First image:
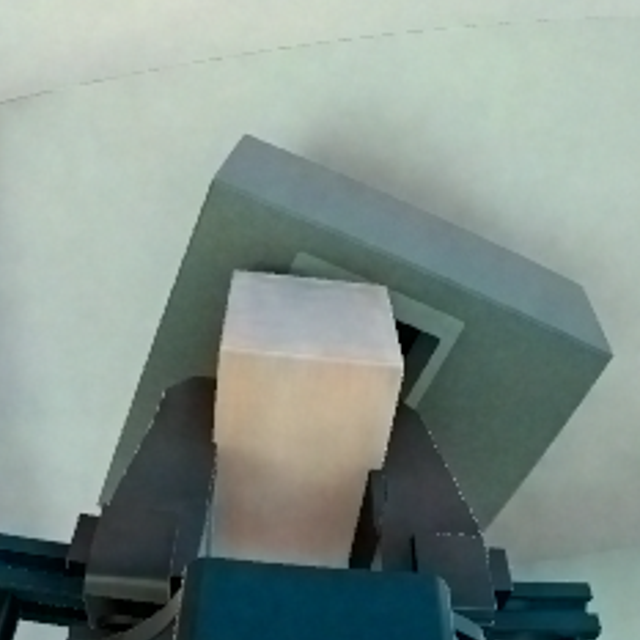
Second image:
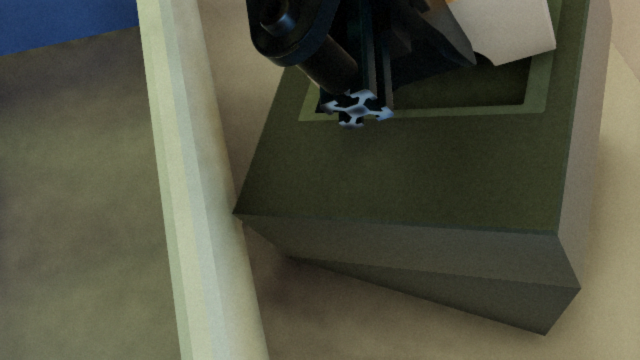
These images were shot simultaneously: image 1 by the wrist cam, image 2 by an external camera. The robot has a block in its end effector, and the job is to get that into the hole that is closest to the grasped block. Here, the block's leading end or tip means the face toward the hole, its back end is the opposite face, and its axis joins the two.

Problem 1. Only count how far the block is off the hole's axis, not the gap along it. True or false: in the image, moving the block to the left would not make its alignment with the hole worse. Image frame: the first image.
False
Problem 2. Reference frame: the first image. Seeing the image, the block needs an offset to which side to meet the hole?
The right
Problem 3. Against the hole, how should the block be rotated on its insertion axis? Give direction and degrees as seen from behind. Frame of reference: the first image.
Clockwise 16°
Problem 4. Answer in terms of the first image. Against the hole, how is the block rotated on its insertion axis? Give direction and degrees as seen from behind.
Anticlockwise 16°
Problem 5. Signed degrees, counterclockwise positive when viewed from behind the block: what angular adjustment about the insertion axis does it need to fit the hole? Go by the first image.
-16
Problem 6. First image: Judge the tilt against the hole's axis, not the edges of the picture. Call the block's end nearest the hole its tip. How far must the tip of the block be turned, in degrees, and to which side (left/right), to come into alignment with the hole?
7 degrees, right
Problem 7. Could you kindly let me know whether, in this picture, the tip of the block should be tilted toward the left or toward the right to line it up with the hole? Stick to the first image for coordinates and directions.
The tip should be tilted toward the right.
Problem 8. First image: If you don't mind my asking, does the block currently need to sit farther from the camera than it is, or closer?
farther
